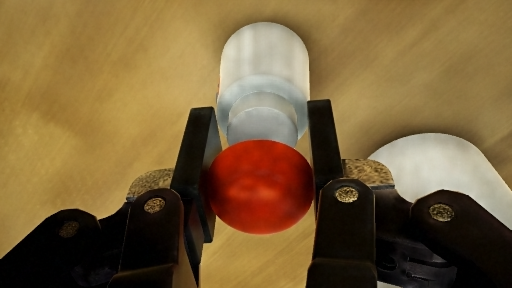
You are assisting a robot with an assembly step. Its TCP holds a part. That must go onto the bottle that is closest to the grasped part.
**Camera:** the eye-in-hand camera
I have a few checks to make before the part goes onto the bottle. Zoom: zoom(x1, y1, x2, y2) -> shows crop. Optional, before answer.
zoom(180, 60, 340, 220)
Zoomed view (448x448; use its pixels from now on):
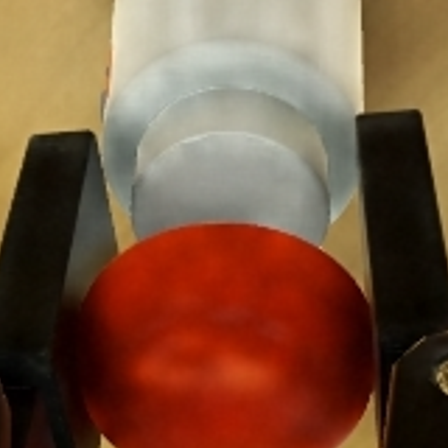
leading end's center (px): (226, 336)
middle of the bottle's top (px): (229, 219)
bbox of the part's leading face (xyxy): [77, 219, 375, 438]
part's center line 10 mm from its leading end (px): (223, 409)
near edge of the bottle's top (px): (232, 134)
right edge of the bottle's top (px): (331, 223)
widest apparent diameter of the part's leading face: 297 px
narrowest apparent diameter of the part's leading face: 219 px
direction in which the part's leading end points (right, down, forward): [0.04, -0.62, 0.79]
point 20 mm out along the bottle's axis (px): (224, 342)
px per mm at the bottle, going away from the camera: 7.3
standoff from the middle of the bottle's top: 16.4 mm
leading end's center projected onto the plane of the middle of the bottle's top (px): (229, 237)
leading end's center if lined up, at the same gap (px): (225, 318)
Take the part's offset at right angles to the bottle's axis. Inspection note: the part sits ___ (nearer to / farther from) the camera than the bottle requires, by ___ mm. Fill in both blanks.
Farther from, 2.4 mm
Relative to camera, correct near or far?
Near
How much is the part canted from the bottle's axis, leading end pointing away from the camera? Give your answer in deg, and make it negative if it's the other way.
-1
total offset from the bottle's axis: 2.4 mm
